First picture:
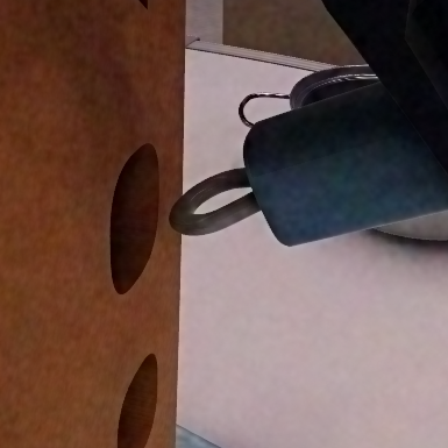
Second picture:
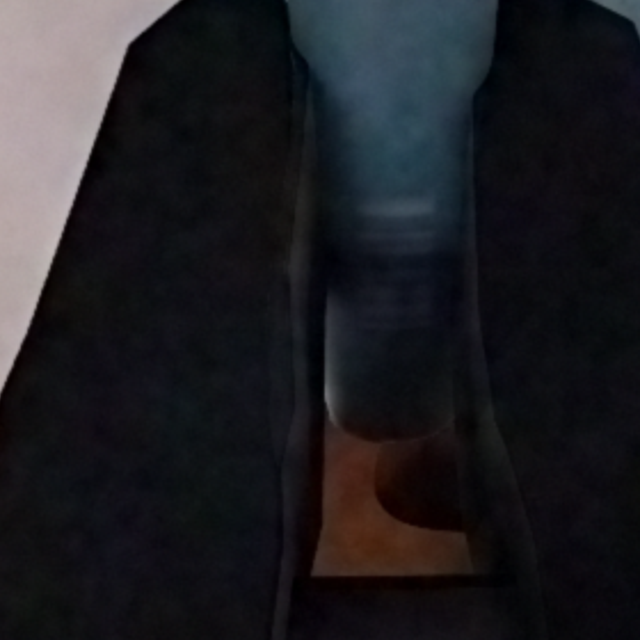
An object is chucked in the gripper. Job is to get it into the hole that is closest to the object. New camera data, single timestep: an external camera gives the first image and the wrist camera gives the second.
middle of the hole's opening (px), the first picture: (136, 218)
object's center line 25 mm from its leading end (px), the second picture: (392, 300)
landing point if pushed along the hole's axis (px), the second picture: (392, 456)
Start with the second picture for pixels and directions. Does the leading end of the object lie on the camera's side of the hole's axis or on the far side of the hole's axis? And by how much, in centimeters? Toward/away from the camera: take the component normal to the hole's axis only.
0.2 cm to the far side
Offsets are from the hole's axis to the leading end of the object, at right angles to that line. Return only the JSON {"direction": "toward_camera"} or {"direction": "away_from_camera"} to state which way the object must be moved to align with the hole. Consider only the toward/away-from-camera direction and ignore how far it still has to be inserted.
{"direction": "toward_camera"}
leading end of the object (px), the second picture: (392, 438)
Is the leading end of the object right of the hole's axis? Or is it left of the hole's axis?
left
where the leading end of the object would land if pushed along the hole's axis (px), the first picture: (154, 210)
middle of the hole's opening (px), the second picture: (452, 473)
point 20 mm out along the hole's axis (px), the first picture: (313, 248)
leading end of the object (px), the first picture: (172, 213)
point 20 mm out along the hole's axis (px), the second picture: (456, 297)
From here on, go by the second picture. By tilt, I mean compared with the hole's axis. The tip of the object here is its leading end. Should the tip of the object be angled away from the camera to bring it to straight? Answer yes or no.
no
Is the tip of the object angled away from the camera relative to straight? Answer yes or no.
yes
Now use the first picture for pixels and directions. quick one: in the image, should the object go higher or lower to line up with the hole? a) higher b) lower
b
